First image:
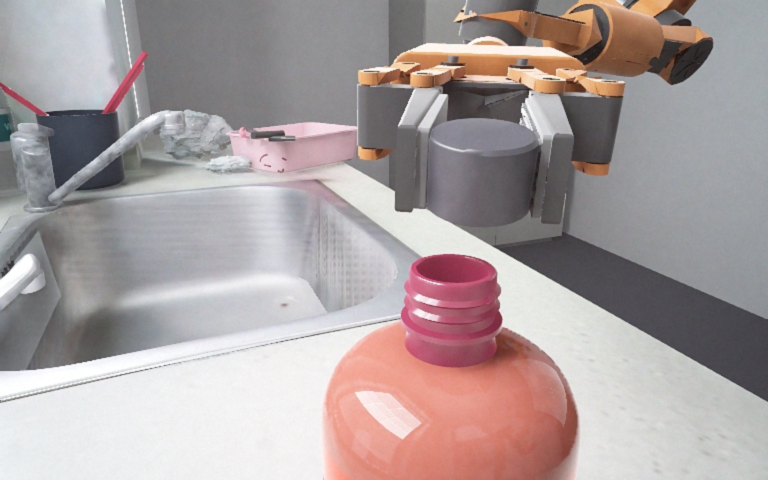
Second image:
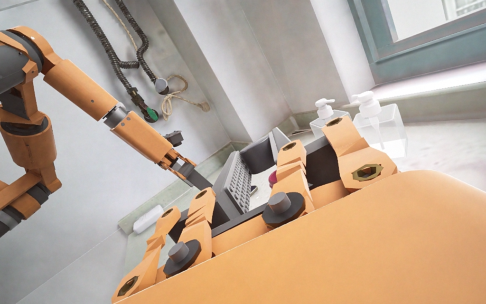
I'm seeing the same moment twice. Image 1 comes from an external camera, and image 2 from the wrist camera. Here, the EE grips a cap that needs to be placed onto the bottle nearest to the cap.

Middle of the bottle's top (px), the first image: [453, 268]
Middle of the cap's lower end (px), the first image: [476, 204]
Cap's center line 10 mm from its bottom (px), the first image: [480, 167]
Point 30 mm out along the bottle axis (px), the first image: [457, 148]
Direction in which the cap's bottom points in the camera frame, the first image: [0.01, 0.87, 0.49]
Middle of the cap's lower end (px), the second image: [266, 165]
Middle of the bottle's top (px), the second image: [280, 173]
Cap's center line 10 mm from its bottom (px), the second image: [260, 153]
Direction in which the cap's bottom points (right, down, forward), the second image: [0.50, 0.86, 0.10]
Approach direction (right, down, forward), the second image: [0.49, 0.83, 0.28]
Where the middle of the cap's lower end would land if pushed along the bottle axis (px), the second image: [275, 181]
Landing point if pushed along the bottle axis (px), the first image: [473, 258]
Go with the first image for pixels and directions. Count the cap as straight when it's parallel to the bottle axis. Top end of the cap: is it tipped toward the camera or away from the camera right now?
toward
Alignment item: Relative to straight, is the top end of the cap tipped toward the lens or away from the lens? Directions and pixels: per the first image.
The top end is tipped 10° toward the lens.
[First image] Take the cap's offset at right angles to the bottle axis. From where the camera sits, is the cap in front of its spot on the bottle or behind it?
behind
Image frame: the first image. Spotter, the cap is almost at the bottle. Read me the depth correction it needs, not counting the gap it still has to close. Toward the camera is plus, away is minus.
+8 mm
